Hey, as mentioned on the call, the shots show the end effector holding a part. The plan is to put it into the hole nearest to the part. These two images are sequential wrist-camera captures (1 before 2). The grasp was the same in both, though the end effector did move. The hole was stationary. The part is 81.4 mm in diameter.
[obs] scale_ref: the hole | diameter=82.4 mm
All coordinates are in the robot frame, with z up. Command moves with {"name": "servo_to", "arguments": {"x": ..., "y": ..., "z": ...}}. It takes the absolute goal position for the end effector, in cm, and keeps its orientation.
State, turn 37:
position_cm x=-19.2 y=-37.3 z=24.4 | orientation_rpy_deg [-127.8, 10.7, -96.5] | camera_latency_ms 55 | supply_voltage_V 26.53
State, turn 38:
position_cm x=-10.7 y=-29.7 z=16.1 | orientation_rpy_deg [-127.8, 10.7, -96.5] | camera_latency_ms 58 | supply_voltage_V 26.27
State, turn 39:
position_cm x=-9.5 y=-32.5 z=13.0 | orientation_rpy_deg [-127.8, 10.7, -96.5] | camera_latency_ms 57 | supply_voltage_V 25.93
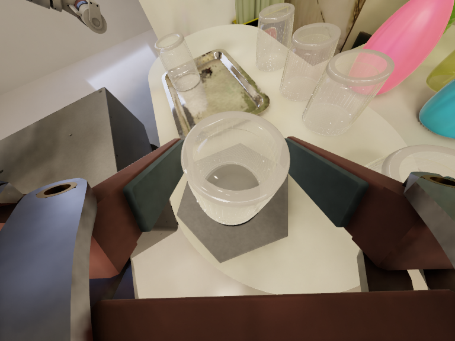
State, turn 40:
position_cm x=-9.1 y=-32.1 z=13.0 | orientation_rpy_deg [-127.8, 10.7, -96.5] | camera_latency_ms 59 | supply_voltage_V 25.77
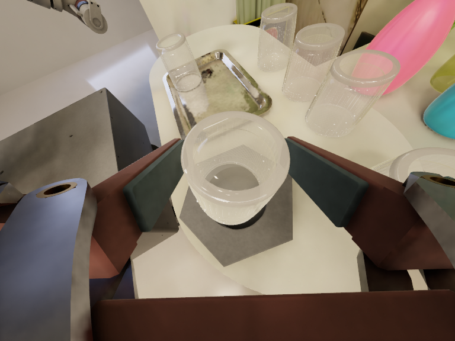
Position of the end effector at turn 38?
x=-10.7 y=-29.7 z=16.1
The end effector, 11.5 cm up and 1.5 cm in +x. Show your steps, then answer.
Now at x=-9.1 y=-32.1 z=13.0
Move by x=1.5 y=0.0 z=11.5
x: -9.1 + 1.5 = -7.6
y: -32.1 + 0.0 = -32.1
z: 13.0 + 11.5 = 24.5
Answer: {"name": "servo_to", "arguments": {"x": -7.6, "y": -32.1, "z": 24.5}}
